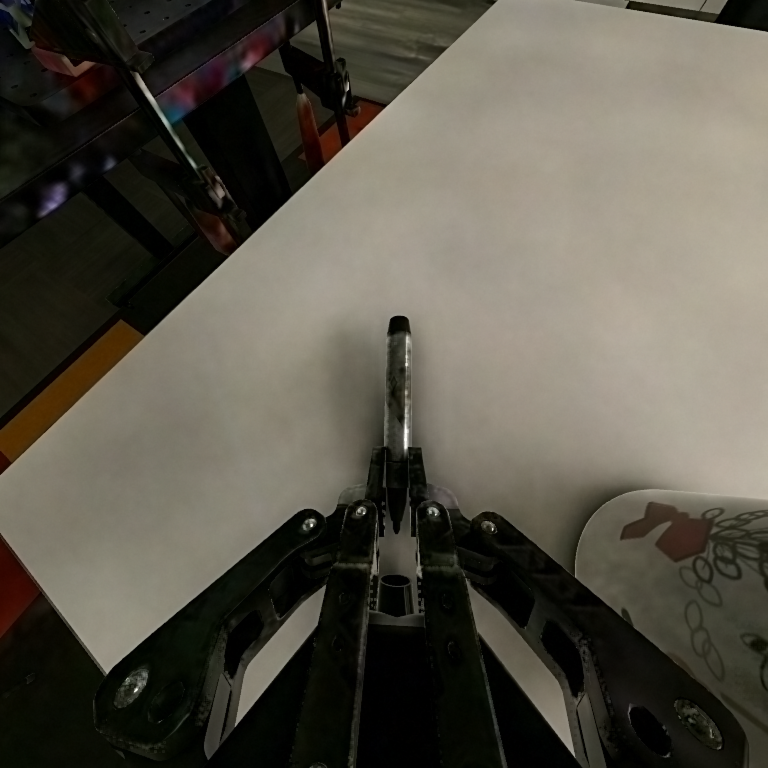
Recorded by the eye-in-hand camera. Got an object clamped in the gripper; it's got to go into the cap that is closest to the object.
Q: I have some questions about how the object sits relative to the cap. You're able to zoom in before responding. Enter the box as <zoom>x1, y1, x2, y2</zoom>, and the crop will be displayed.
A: <zoom>300, 470, 470, 640</zoom>
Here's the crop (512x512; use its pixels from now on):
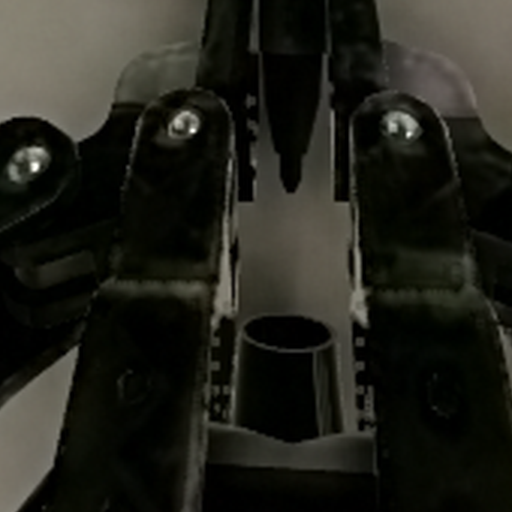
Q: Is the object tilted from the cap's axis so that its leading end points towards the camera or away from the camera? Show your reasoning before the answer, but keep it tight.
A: If it were straight, the object would be seen about 79° from end-on
It's seen about 72° from end-on
Its tail end leans 79 - 72 = 7° towards the camera, so its leading end points away from the camera
Final answer: Away
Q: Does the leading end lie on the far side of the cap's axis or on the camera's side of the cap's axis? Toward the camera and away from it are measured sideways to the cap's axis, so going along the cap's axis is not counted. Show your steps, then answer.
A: Leading end at (290, 193), cap at (287, 331)
Gap along the axis ≈ 18.2 mm
Pushed straight in, it lands at (287, 320)
Its miss has a component of 10.7 px away from the camera
Scale that way ≈ 2.37 px/mm
Offset = 10.7 / 2.37 = 4.5 mm
Final answer: Far side
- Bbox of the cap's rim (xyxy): [244, 315, 330, 349]
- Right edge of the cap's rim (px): (331, 334)
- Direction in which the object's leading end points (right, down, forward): [-0.03, 0.98, -0.22]
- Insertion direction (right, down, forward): [-0.04, 0.94, -0.34]
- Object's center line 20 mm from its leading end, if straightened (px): (293, 67)
